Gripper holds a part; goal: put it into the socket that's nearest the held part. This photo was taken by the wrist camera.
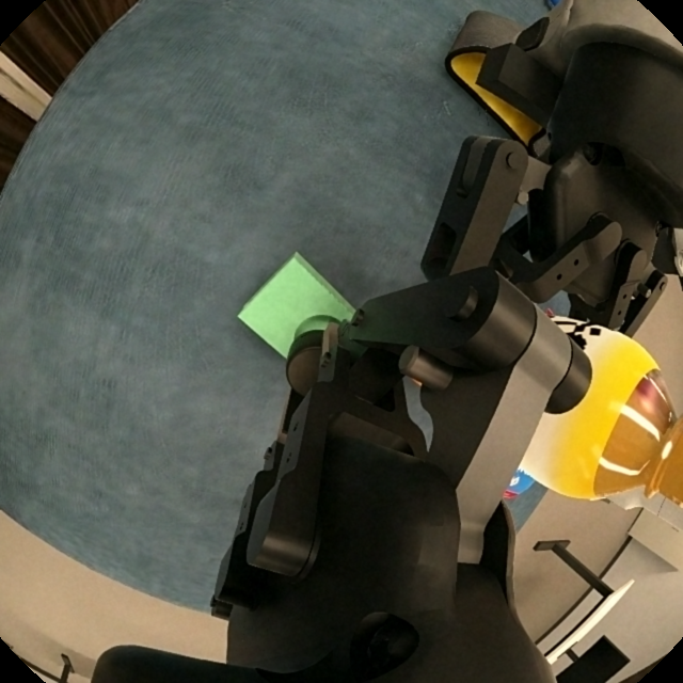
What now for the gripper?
Move the part 2 mm right and 2 mm to the far side. Then guide it straight in.
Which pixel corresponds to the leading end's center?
(318, 356)
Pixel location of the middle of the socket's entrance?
(321, 341)
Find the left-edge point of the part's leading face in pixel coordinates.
(288, 356)
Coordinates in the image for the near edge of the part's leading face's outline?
(317, 329)
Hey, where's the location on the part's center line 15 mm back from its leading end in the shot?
(317, 372)
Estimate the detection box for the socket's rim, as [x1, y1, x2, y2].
[293, 314, 349, 365]
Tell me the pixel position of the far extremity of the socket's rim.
(322, 365)
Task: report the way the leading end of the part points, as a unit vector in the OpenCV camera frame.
[-0.05, -0.43, 0.90]
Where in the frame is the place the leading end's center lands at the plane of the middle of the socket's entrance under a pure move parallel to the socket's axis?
(318, 338)
